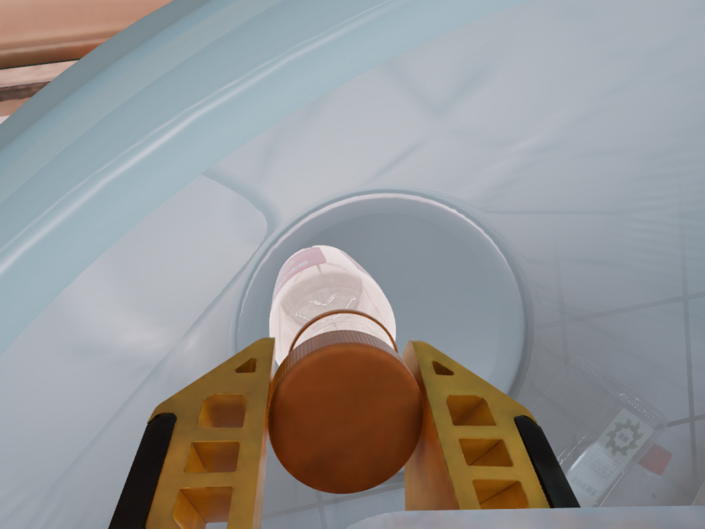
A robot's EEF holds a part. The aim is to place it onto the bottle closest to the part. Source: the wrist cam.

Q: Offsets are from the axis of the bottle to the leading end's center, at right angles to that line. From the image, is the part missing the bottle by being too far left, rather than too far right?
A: Yes

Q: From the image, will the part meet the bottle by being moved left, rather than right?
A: No

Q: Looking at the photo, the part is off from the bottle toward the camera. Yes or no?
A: Yes
